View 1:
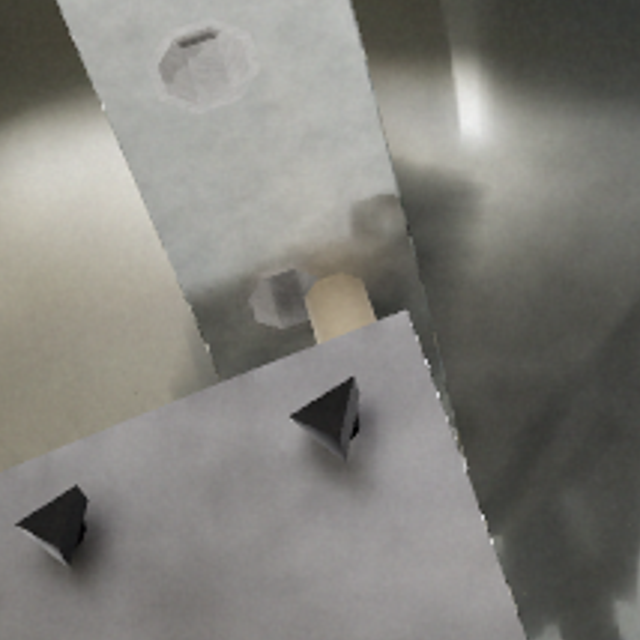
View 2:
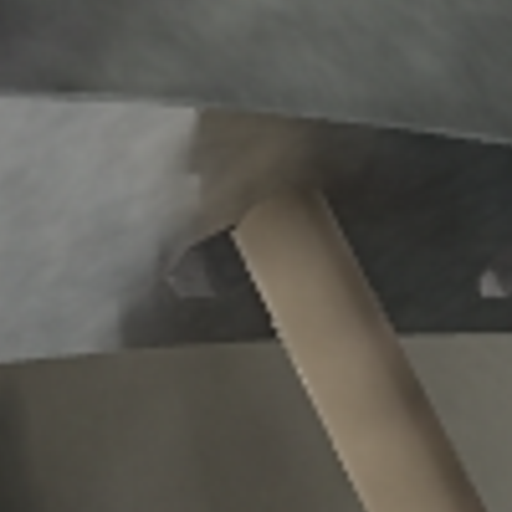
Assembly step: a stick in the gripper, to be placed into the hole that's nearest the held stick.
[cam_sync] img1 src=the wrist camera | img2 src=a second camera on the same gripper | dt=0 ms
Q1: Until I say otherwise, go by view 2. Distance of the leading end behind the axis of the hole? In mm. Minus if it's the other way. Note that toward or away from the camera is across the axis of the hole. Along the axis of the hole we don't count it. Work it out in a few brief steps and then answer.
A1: View 2: leading end at [279, 221], hole at [224, 261]
View 1: leading end at [335, 297], hole at [287, 299]
Let g be the gap along the axis, d the offset away from view 2's camera, and s the offset to the right in view 2
s ≈ 7.1 mm
In view 2 it looks -1.3 mm out along the axis: 0.86 g + 0.52 d - 0.01 s = -1.3
In view 1 it looks 7.9 mm across the axis (right is positive): -0.65 d + 0.76 s = 7.9
Solving: g = 0.9 mm, d = -3.9 mm
Answer: -3.9
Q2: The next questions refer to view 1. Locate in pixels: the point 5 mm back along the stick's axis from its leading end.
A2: [342, 317]
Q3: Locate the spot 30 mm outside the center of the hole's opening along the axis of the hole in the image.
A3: [324, 432]
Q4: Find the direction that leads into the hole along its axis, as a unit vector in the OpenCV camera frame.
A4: [-0.20, -0.76, 0.62]
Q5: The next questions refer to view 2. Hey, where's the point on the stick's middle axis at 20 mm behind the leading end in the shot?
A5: [353, 368]
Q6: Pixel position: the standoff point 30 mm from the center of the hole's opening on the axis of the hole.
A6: [333, 485]
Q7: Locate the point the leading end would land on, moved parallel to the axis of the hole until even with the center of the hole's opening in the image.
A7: [276, 214]
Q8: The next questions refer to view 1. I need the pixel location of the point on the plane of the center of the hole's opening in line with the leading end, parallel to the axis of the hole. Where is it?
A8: [334, 293]
